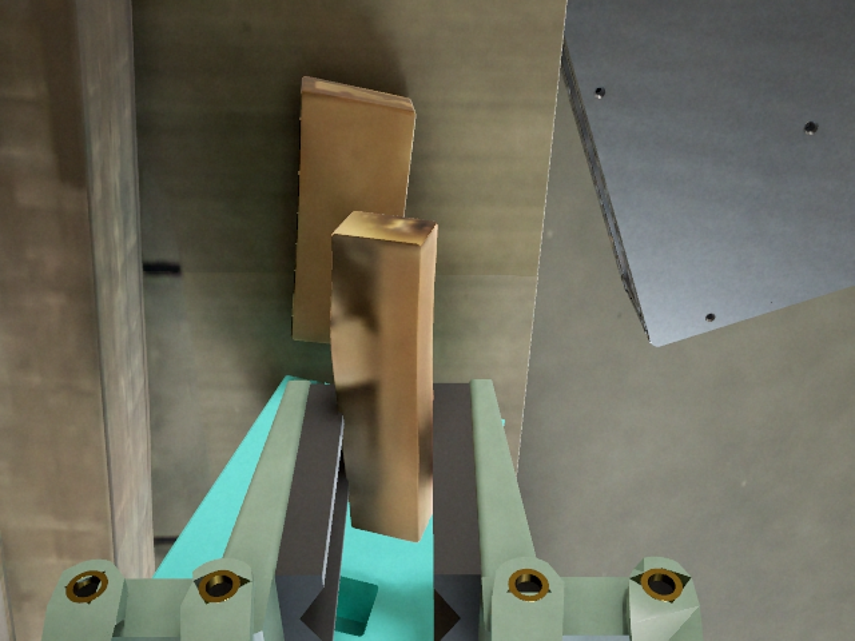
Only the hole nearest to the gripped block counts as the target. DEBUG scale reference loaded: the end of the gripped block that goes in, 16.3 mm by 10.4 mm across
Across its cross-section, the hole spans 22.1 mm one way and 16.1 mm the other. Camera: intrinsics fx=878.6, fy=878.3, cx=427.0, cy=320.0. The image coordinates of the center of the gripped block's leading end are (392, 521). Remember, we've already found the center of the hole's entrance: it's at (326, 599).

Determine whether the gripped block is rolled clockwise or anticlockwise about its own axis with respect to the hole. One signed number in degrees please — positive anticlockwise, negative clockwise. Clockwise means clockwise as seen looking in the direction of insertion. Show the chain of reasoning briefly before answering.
Across its leading end, its midline runs from (358, 512) to (427, 530)
Matched to the hole, that would run from (357, 515) to (429, 526)
So it's rolled about 8° clockwise
Final answer: -8
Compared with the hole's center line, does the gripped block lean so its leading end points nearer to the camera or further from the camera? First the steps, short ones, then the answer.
Leading end at (392, 521)
50 mm back along its center line: (385, 329)
If it were straight, that would be at (412, 323)
The difference has a component of 6.9 px nearer to the camera
At about 2.69 px/mm, that's 6.9 / 2.69 = 2.6 mm
Its rear end leans asin(2.6 / 50) = 3° that way, so its leading end points further from the camera
Final answer: further
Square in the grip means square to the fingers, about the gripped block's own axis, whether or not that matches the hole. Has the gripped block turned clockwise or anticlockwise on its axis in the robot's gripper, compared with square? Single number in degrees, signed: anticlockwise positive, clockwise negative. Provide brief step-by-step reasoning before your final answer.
Across its leading end, its midline runs from (358, 512) to (427, 530)
Square in the fingers, that would run from (355, 521) to (429, 520)
So it's rolled about 20° clockwise
Final answer: -20
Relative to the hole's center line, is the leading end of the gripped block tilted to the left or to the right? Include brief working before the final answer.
Leading end at (392, 521)
50 mm back along its center line: (385, 329)
If it were straight, that would be at (412, 323)
The difference has a component of 27.3 px to the left
At about 5.32 px/mm, that's 27.3 / 5.32 = 5.1 mm
Its rear end leans asin(5.1 / 50) = 6° that way, so its leading end points to the right
Final answer: right
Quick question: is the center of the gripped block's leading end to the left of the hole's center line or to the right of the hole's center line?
right
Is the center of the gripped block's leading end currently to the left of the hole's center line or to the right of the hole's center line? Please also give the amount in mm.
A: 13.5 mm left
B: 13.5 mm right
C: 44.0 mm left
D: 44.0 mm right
B
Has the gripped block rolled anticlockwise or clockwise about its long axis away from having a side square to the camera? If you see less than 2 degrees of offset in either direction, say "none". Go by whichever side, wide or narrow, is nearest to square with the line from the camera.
clockwise
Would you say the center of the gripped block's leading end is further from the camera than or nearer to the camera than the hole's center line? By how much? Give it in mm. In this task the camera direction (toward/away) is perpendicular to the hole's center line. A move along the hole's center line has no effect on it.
0.3 mm further
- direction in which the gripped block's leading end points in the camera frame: [0.01, 0.84, 0.54]
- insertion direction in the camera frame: [-0.09, 0.86, 0.50]
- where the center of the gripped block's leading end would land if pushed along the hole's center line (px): (384, 601)
